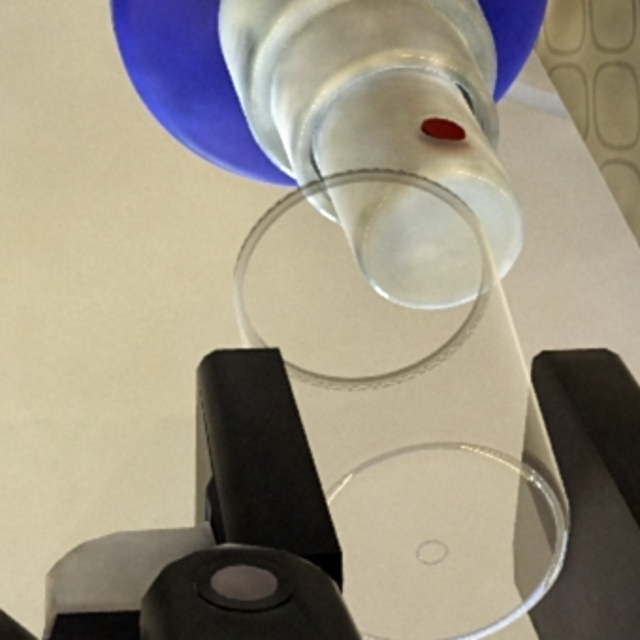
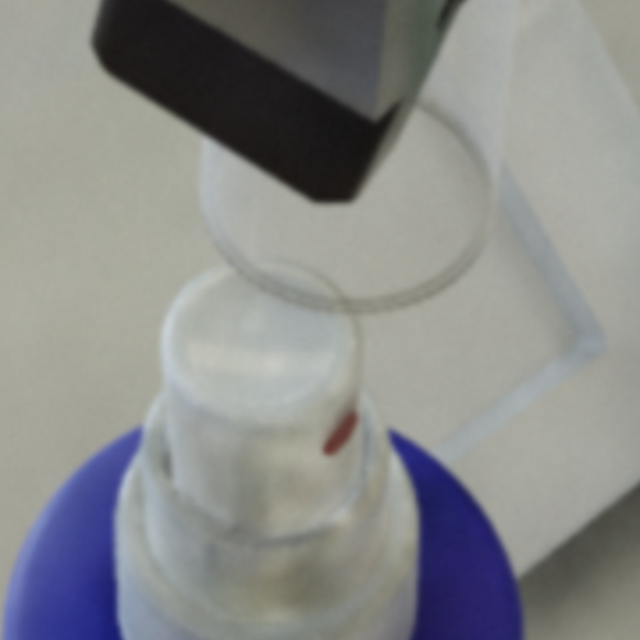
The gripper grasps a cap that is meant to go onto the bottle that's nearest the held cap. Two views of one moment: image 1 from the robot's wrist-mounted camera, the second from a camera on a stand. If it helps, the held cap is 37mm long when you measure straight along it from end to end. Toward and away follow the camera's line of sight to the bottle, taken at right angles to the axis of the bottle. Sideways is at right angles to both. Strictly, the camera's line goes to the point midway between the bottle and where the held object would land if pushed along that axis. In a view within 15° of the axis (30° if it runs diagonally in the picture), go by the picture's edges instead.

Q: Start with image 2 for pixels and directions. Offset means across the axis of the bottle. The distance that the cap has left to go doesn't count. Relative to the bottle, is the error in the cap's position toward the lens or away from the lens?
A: Away from the lens
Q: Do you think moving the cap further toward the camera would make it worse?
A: No
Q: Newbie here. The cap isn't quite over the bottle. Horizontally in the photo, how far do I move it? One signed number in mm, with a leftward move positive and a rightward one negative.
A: +6.3 mm
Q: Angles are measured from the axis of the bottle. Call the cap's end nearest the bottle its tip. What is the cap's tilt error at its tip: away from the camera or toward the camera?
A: The tip is off by 3.0° toward the camera.
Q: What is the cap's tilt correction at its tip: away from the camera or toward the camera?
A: The tip needs 3.0° away from the camera.
